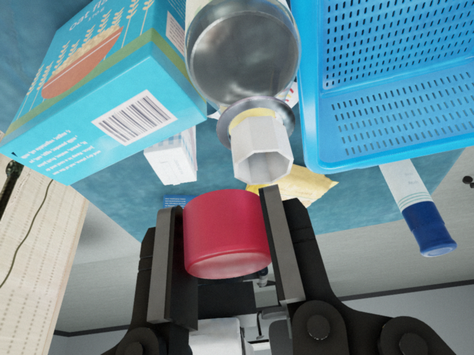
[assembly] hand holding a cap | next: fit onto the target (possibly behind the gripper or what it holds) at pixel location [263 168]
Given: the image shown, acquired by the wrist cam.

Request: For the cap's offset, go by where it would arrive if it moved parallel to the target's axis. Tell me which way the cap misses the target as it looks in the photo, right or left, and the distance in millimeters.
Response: Left, 17 millimeters

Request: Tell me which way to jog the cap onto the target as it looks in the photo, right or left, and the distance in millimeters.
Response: Right, 17 millimeters

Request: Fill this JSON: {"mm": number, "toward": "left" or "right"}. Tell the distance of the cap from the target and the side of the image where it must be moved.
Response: {"mm": 17, "toward": "right"}

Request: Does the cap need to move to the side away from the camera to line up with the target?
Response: No

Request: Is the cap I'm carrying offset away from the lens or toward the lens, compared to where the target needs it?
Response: It's offset away from the lens.

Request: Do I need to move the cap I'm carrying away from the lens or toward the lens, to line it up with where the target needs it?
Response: I need to move it toward the lens.

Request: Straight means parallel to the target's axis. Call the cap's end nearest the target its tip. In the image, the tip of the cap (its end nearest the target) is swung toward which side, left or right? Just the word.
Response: left

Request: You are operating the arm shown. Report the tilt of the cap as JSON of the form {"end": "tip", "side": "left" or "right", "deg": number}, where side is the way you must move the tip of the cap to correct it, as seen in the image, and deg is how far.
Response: {"end": "tip", "side": "right", "deg": 2.1}

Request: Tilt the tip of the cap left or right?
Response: Right
